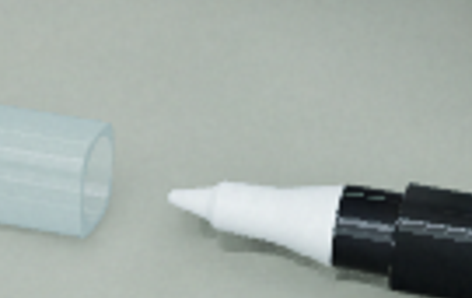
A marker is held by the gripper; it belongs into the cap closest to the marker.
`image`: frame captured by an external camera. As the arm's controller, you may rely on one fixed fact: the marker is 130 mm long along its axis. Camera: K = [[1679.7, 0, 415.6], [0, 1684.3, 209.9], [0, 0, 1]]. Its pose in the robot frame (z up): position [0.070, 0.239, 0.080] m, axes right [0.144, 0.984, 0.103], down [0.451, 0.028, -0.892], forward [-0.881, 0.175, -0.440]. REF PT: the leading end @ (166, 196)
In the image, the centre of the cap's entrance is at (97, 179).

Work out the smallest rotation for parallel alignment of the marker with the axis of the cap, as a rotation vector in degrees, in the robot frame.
[1, 0, -1]
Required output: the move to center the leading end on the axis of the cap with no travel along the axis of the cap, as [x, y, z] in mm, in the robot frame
[-0.2, 0.1, 0.4]
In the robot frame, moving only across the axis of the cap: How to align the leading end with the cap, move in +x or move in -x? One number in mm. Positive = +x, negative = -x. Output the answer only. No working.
-0.2
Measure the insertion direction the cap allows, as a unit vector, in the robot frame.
[-0.29, -0.96, 0.01]
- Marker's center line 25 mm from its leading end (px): (414, 238)
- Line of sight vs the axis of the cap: 74°
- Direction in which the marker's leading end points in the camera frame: [-0.98, -0.17, 0.07]
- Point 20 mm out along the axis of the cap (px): (293, 212)
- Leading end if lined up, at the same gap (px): (167, 191)
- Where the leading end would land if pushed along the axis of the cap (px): (96, 184)
